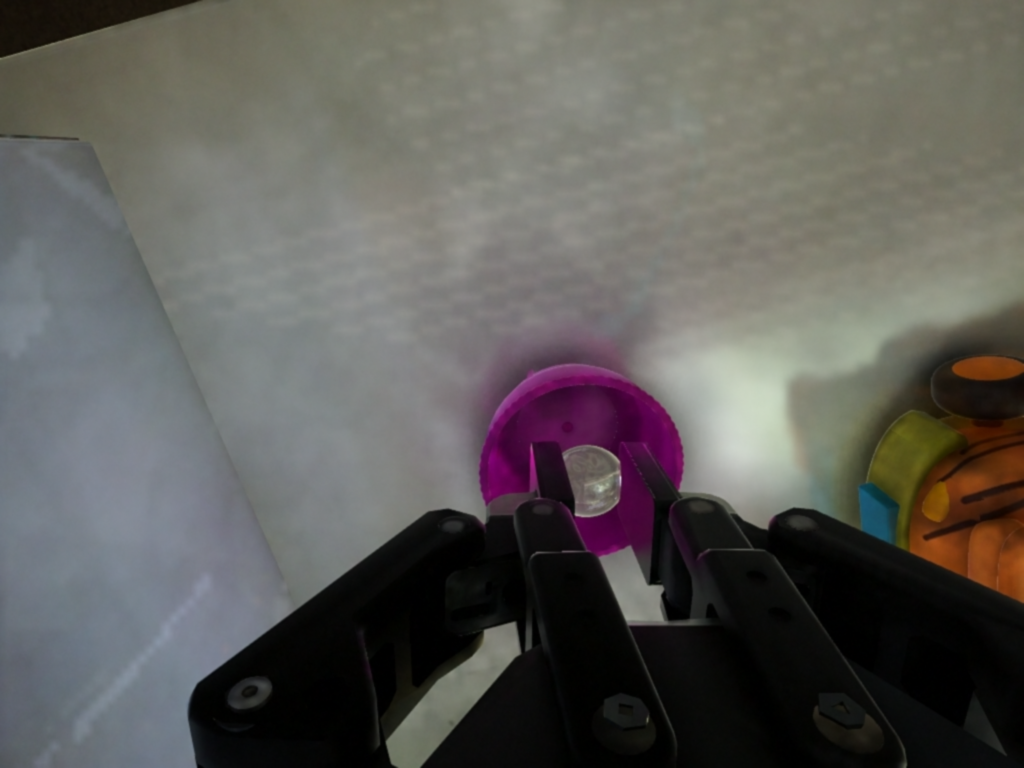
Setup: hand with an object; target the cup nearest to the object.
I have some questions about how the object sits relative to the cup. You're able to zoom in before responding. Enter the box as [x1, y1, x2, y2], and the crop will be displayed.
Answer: [390, 320, 700, 630]
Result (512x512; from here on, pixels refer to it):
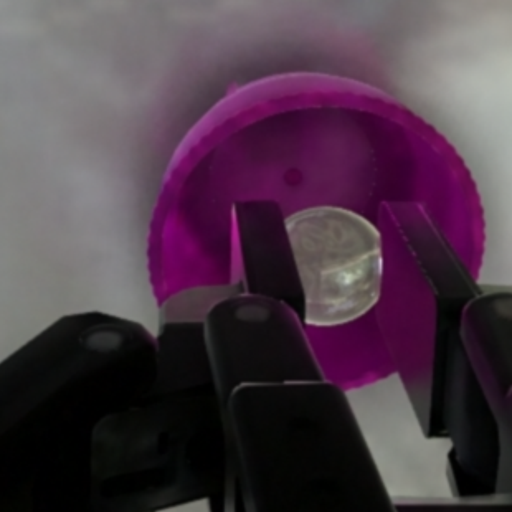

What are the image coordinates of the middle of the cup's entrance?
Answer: (318, 254)

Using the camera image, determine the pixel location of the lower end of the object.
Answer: (322, 260)

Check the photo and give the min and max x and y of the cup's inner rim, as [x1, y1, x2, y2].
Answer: [161, 107, 473, 386]

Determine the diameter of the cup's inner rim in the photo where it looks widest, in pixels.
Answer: 313 px

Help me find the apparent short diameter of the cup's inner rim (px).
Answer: 275 px

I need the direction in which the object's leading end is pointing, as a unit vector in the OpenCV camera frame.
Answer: [-0.04, -0.28, 0.96]

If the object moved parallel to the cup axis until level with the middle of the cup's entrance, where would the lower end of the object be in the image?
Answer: (319, 251)

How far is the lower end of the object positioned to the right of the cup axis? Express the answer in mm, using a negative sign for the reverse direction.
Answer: 0.4
